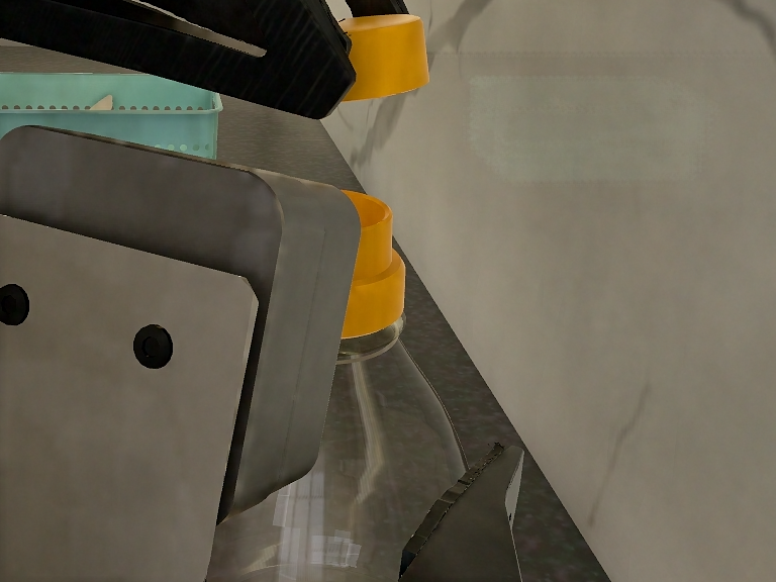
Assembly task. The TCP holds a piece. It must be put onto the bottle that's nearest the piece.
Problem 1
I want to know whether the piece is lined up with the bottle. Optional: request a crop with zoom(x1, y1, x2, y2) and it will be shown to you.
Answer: zoom(140, 0, 510, 370)
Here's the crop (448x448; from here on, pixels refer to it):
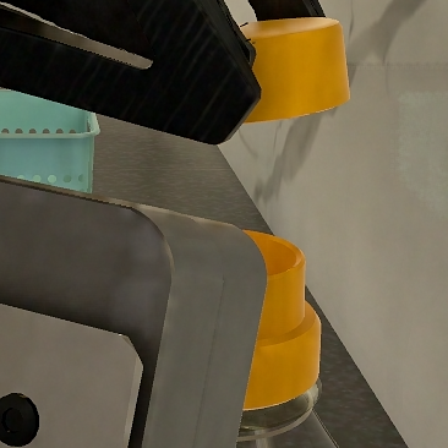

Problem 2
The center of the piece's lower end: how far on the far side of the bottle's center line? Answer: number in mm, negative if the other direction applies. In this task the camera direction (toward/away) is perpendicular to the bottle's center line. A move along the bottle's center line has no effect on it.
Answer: 15.3

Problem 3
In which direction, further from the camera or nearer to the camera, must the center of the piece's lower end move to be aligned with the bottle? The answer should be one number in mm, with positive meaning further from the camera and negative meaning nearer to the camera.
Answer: -15.3

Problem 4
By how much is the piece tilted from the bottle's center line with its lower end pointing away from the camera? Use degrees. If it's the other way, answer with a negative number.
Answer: -4

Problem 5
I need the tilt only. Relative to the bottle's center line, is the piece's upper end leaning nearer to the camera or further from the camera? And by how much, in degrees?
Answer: further, 4°

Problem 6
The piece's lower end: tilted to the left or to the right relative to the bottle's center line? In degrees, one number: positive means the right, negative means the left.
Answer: 10

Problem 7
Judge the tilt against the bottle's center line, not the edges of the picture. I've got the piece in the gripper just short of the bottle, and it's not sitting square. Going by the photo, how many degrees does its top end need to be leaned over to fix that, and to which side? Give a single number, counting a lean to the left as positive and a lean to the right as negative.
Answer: -10°
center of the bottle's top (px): (228, 252)
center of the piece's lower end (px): (262, 108)
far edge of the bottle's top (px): (230, 227)
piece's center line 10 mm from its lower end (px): (255, 46)
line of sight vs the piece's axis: 81°
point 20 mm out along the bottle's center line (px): (233, 129)
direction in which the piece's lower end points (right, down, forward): [0.11, 0.93, 0.35]
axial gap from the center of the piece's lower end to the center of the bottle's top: 19.9 mm
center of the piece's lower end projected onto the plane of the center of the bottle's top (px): (257, 223)
